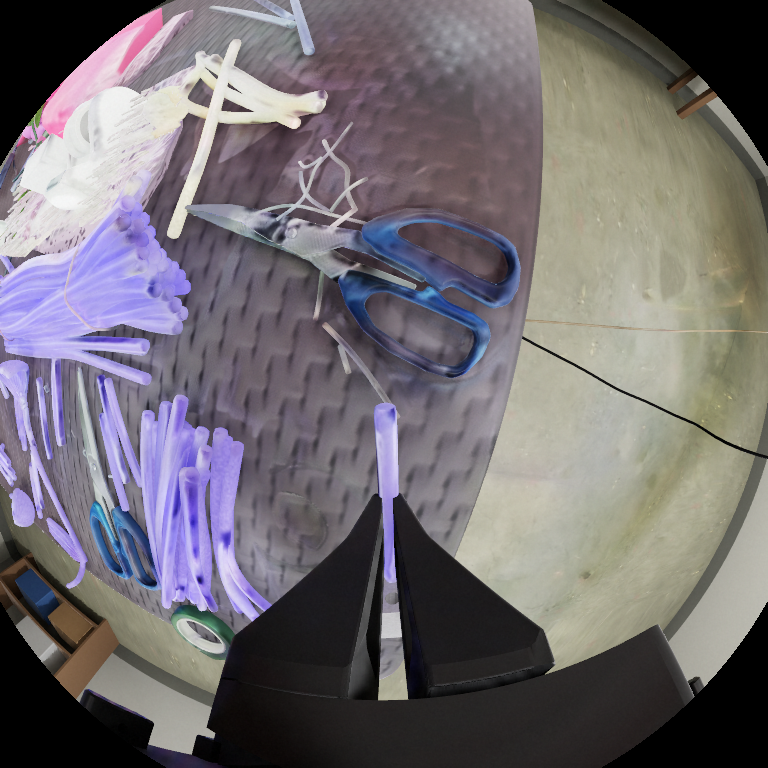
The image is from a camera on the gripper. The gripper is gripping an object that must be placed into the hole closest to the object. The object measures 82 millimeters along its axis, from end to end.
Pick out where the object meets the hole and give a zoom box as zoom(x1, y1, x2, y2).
zoom(330, 470, 470, 610)
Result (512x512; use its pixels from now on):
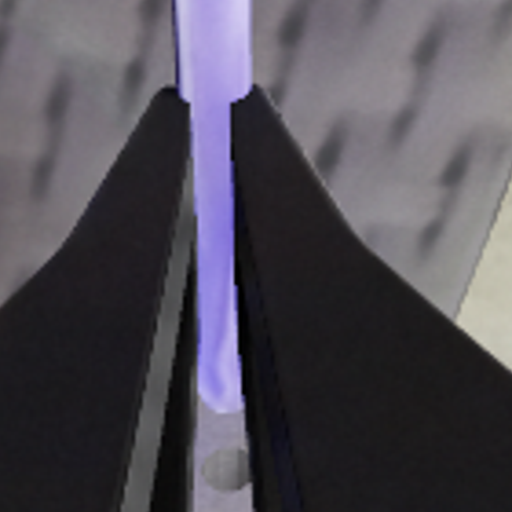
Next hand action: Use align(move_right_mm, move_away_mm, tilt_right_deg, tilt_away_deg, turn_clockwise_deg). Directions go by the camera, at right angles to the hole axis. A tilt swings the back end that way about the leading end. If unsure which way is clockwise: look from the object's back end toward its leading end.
align(0.2, 6.5, 1, -4, 0)
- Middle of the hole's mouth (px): [229, 469]
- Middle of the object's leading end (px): [226, 398]
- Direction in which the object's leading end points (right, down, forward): [0.04, 0.96, 0.28]
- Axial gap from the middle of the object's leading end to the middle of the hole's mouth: 30.2 mm
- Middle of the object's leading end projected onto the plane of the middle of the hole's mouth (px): [229, 506]
